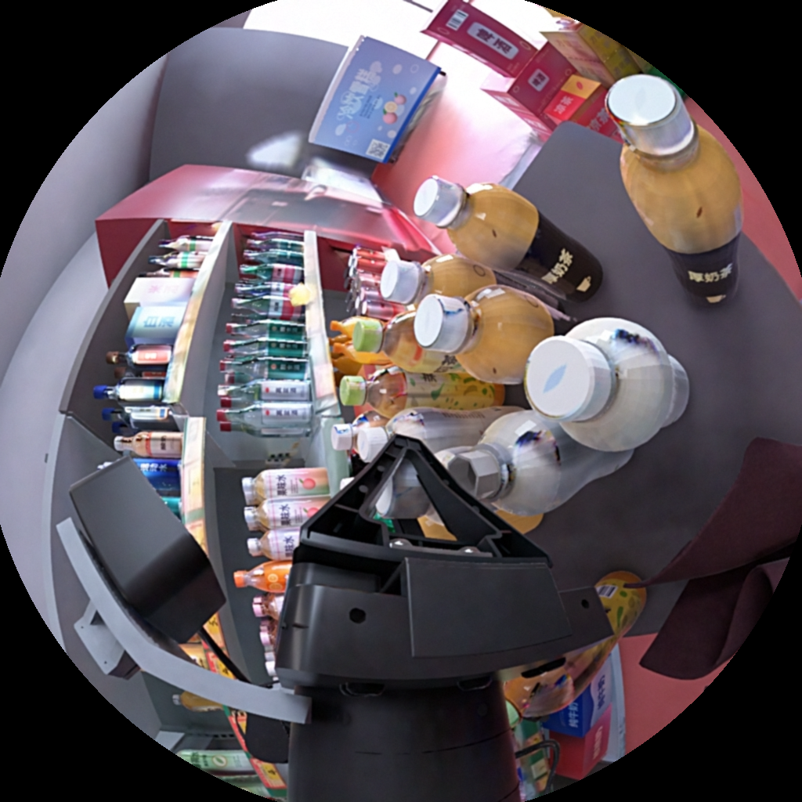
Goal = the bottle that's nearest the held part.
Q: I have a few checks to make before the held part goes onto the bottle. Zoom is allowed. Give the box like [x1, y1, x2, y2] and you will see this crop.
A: [360, 410, 500, 550]
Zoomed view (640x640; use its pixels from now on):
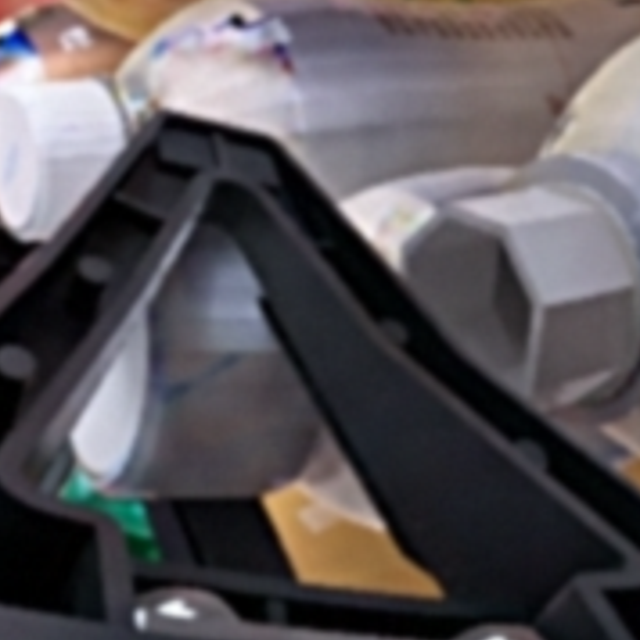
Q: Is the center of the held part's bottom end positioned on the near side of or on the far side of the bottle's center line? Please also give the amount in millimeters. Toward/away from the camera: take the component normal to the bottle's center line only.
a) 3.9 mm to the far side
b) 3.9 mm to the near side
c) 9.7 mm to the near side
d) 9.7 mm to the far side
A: a
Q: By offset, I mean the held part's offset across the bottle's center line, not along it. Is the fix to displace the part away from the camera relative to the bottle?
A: No
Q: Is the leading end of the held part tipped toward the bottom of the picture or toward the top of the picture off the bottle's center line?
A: Down
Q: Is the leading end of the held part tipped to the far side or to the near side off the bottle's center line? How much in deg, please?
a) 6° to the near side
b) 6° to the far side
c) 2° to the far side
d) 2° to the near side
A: a
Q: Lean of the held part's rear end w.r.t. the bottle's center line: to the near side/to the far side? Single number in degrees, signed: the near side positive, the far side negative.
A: -6
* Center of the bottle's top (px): [463, 313]
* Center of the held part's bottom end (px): [267, 346]
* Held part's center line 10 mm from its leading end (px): [177, 345]
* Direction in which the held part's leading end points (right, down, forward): [0.93, 0.12, 0.36]
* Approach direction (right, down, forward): [0.87, 0.01, 0.50]
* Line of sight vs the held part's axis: 65°
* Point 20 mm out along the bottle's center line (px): [315, 341]
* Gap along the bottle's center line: 23.2 mm
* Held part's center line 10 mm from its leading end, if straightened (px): [182, 359]
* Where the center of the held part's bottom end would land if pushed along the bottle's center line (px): [440, 316]
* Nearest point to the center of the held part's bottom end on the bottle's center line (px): [288, 345]
